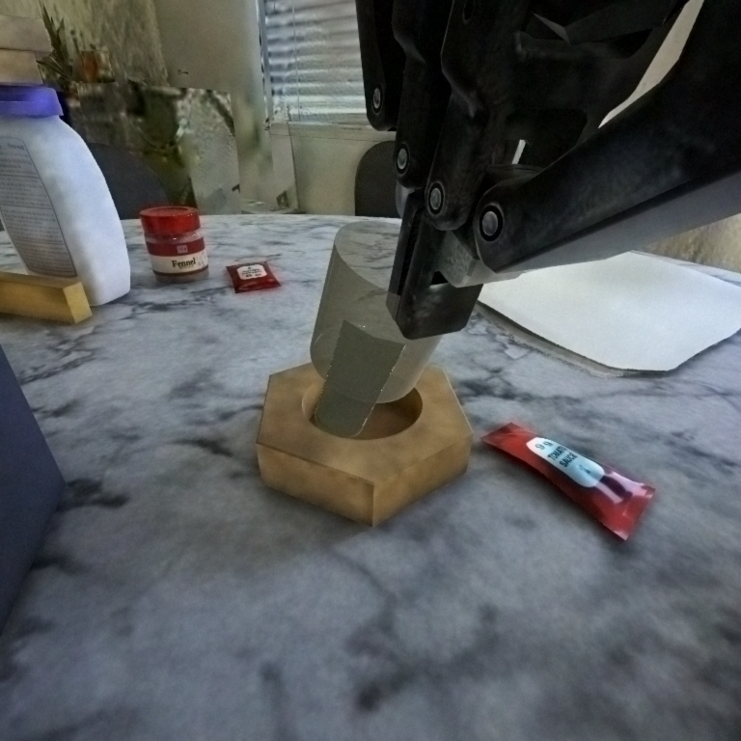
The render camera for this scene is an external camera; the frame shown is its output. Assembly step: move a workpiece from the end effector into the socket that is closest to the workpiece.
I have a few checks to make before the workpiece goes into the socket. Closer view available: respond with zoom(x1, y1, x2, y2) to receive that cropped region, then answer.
zoom(240, 250, 490, 500)
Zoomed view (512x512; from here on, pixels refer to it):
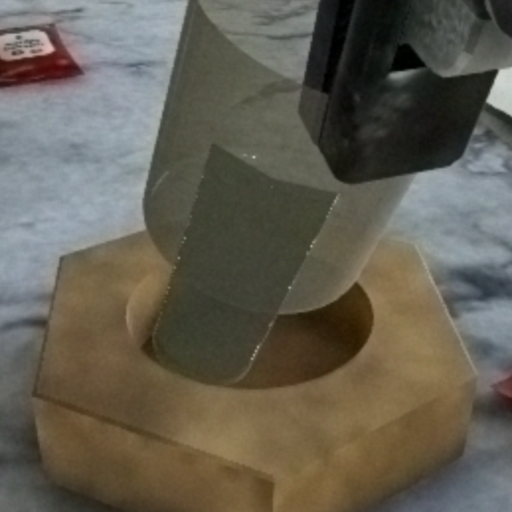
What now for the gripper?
Tilt the workpiece's upper end 15° to the left and 13° further from the camera, pivoting on its leading end. Then slide it straight in.
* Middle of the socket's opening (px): [250, 308]
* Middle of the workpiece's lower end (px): [253, 231]
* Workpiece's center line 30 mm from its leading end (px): [301, 106]
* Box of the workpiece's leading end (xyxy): [141, 157, 358, 317]
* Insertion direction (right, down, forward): [-0.02, 0.86, 0.52]
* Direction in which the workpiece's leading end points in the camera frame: [-0.29, 0.69, 0.66]
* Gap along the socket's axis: 18.3 mm
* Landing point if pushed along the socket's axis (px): [251, 309]
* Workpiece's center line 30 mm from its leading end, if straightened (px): [255, 82]
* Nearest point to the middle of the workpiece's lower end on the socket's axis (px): [251, 230]
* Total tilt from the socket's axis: 20°
